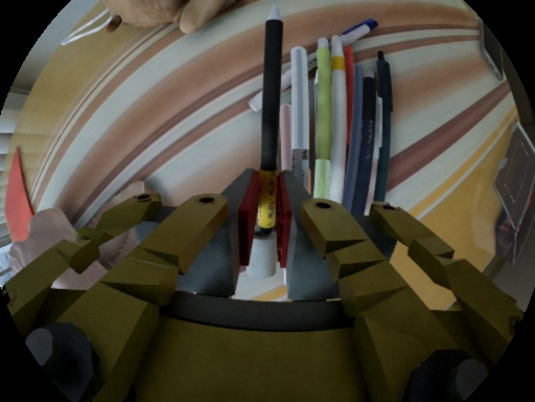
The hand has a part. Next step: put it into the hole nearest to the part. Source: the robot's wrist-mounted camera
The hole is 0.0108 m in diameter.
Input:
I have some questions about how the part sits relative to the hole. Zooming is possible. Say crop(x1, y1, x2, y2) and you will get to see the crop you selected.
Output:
crop(220, 160, 330, 270)
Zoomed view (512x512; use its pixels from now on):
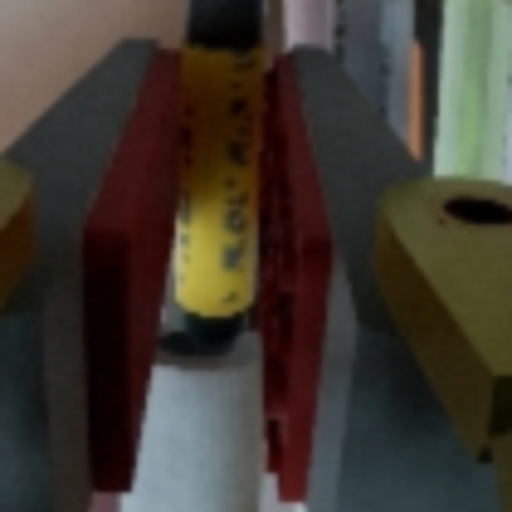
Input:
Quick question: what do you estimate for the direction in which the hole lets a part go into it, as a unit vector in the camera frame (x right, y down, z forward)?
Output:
[-0.04, 0.99, 0.17]
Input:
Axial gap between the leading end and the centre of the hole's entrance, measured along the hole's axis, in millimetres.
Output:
1.3 mm
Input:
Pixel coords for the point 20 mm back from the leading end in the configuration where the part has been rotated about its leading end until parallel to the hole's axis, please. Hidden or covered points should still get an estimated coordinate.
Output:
(218, 185)
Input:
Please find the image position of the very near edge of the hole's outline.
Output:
(194, 357)
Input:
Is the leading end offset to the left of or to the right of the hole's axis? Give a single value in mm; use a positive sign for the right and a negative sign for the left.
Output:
+2.3
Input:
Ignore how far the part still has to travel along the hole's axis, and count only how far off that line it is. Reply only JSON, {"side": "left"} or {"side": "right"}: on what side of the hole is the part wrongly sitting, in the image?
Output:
{"side": "right"}
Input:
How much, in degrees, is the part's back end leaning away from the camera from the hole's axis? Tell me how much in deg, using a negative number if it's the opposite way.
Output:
-16
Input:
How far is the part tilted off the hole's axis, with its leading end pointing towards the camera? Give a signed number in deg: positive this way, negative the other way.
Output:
-16
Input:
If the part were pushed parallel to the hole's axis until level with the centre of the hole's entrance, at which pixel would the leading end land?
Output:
(212, 339)
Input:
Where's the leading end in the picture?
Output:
(213, 330)
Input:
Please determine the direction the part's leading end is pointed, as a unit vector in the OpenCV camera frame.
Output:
[-0.04, 0.90, 0.43]
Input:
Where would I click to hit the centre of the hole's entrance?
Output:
(195, 343)
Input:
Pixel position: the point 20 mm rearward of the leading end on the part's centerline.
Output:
(218, 198)
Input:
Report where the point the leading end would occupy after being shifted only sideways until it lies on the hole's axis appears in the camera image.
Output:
(195, 334)
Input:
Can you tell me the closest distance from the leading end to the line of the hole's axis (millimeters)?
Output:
2.9
